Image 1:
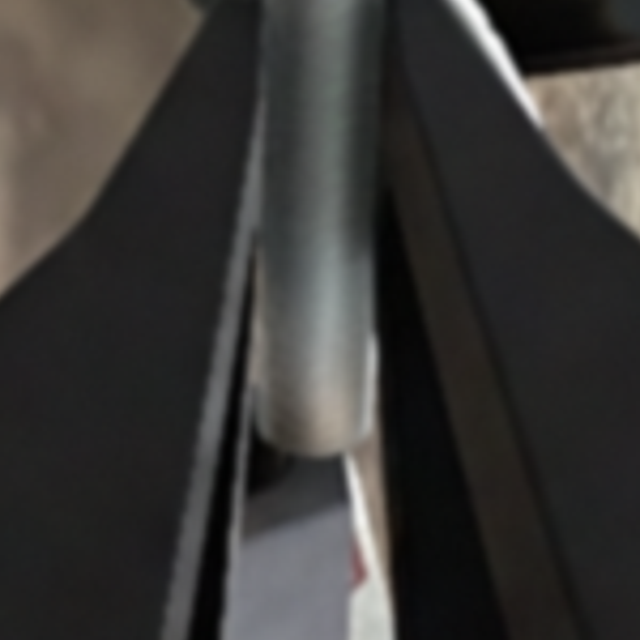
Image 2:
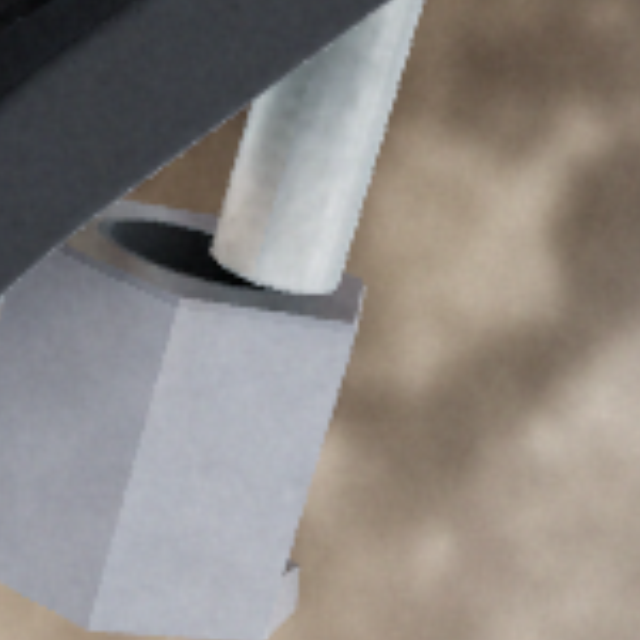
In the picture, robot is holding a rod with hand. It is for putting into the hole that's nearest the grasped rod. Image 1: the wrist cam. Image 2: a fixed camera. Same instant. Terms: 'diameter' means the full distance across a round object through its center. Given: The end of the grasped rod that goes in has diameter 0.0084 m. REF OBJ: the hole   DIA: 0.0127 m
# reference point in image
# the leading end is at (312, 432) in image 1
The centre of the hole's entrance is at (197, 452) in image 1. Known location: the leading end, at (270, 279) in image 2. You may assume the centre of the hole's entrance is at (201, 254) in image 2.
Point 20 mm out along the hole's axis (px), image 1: (195, 232)
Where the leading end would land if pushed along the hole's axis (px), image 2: (264, 299)
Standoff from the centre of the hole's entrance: 1.4 mm
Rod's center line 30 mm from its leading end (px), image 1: (327, 85)
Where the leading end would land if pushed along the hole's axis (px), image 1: (312, 446)
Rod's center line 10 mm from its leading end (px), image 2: (314, 129)
